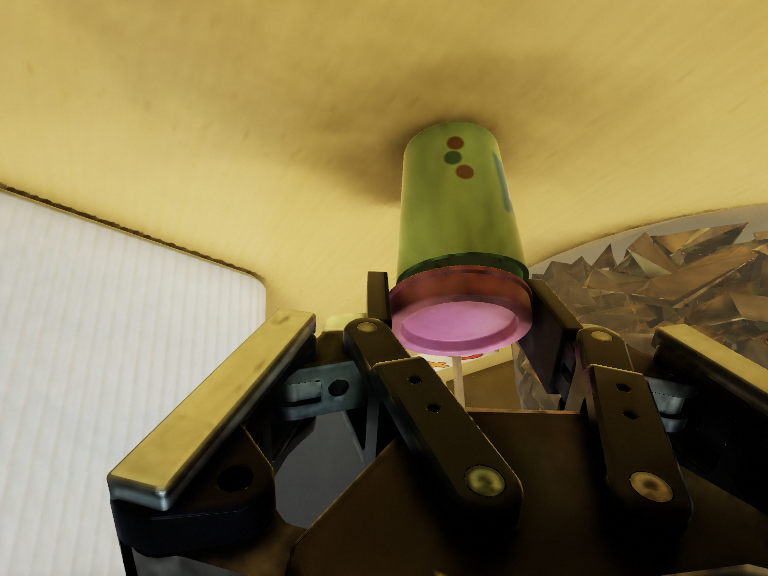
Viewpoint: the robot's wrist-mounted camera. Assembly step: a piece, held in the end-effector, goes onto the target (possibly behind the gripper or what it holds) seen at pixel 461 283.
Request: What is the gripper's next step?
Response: Swing the piece's rear end 6° away from the viewer, pivoting on its leading end. Move the piece 2.2 mm to the right. Then slide it straight on.
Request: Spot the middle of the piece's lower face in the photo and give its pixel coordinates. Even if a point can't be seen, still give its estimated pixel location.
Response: [456, 304]
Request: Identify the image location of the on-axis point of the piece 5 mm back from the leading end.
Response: [457, 317]
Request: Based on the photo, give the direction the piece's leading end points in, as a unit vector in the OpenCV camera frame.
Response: [0.00, -0.87, 0.50]
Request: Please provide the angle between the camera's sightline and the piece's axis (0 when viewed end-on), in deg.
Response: 62
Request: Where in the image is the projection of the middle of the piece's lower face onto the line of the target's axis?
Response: [463, 304]
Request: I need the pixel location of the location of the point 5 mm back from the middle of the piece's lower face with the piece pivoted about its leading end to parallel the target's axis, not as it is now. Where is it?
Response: [457, 318]
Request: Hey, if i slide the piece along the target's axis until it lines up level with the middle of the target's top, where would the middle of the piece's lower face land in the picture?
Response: [454, 283]
